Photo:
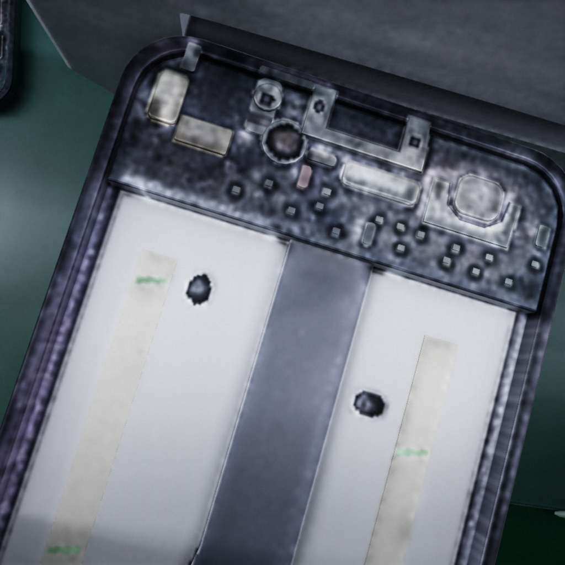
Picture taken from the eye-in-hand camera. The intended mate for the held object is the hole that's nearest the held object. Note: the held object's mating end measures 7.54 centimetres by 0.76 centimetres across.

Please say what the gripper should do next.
Swing the held object's back end 4 deg further from the camera, pivoting on its leading end. Shift the held object 7.3 mm to the right and 2.2 mm further from the camera. Then guide it straight in.
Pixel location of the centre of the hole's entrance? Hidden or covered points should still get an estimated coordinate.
(413, 95)
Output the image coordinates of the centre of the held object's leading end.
(366, 102)
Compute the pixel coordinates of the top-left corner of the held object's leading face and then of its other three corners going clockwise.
(170, 26), (563, 157), (540, 169), (173, 49)
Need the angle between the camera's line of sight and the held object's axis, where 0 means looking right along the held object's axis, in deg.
66 deg
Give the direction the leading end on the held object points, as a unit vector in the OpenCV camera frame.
[0.28, -0.95, 0.12]
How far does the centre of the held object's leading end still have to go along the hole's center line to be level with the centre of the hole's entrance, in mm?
3.8 mm
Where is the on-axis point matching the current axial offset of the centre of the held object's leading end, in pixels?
(408, 116)
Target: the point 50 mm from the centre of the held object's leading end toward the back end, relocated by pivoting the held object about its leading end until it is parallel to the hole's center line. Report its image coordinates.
(290, 401)
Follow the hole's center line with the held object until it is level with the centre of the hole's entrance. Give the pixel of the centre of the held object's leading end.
(371, 80)
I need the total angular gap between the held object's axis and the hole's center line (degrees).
4 deg
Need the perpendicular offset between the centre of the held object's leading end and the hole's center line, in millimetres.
7.6 mm
